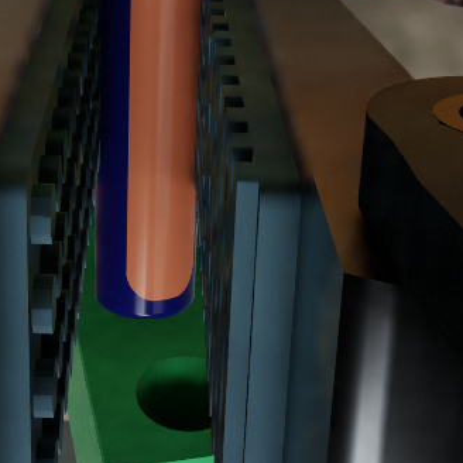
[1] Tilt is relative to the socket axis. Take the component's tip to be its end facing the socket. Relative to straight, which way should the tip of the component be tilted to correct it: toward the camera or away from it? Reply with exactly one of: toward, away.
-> away
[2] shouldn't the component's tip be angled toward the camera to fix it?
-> no
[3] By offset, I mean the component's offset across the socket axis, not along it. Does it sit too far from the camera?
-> No.
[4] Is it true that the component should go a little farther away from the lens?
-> Yes
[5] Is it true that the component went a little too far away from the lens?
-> No
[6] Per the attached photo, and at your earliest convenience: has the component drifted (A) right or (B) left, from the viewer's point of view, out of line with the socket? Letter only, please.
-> B
